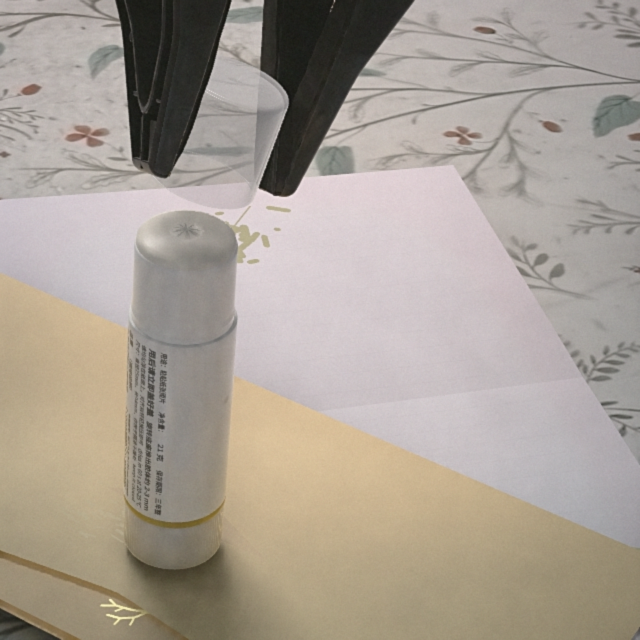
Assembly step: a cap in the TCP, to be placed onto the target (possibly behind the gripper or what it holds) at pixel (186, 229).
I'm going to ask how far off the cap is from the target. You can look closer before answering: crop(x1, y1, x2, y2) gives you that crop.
crop(90, 0, 390, 300)
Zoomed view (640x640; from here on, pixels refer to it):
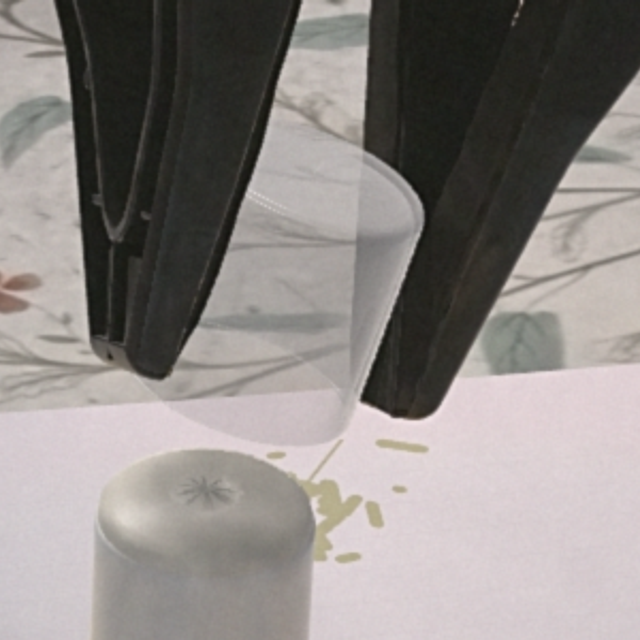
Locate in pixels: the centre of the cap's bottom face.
(234,381)
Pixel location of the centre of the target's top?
(206,488)
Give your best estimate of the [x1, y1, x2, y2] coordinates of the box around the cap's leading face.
[117, 317, 350, 447]
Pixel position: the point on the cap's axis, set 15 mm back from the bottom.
(280,259)
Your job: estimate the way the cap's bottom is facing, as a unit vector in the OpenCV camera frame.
[-0.35, 0.82, 0.46]
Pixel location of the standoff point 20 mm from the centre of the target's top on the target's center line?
(214,326)
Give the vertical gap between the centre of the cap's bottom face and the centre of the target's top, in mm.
8
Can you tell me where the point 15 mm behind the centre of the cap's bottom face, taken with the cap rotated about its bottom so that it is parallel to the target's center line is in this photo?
(240,258)
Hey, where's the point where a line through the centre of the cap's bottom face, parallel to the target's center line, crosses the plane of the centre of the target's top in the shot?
(231,443)
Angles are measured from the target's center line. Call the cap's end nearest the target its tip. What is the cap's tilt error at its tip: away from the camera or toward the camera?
The tip is off by 6° toward the camera.
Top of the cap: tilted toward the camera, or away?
Away
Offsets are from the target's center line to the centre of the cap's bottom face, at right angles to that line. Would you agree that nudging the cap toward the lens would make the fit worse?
No
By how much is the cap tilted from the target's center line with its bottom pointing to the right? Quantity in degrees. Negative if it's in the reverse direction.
-16
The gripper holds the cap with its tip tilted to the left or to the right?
The tip is tilted to the left.
